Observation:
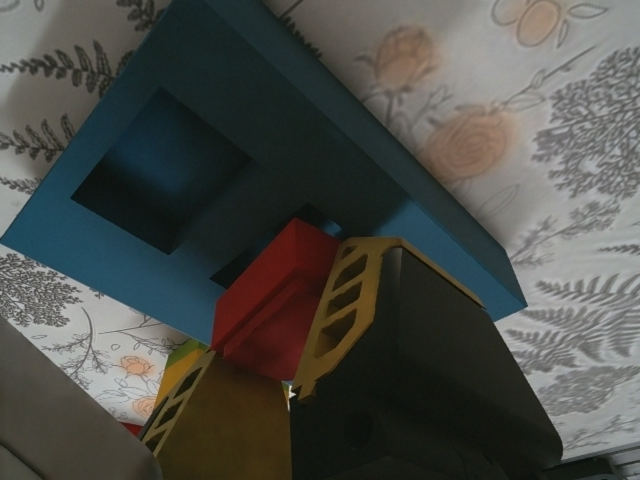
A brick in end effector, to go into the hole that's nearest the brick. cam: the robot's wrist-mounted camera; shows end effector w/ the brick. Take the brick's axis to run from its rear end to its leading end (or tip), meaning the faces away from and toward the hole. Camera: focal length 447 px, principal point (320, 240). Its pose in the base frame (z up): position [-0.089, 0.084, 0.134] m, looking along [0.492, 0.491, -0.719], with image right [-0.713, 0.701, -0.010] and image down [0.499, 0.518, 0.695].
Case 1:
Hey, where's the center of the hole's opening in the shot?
(292, 269)
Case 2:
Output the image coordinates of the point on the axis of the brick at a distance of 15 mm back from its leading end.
(293, 317)
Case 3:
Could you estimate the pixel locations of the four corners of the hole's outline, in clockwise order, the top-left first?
(208, 278), (308, 201), (380, 258), (280, 320)
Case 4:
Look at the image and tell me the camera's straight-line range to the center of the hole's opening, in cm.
15.5 cm
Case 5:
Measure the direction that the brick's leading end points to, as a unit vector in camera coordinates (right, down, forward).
[-0.07, -0.70, 0.71]
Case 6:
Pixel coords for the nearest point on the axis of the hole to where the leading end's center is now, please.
(291, 280)
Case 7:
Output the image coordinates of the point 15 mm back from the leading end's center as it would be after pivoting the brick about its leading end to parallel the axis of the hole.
(289, 317)
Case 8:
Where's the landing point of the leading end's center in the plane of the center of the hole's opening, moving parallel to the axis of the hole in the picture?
(293, 268)
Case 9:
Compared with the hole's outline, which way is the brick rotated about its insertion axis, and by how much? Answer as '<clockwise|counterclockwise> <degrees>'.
counterclockwise 8
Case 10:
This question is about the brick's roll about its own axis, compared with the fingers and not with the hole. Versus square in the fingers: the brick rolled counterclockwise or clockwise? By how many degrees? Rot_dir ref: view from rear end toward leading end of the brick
8° counterclockwise
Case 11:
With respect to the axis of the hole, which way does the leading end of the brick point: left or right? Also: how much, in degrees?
4° left
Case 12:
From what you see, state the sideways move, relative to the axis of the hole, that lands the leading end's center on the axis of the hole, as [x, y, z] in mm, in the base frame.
[0.5, -0.1, 0.0]
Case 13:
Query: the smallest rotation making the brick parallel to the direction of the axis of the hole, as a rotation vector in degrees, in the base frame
[3, 3, 0]
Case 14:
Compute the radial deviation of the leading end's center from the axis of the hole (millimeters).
0.5
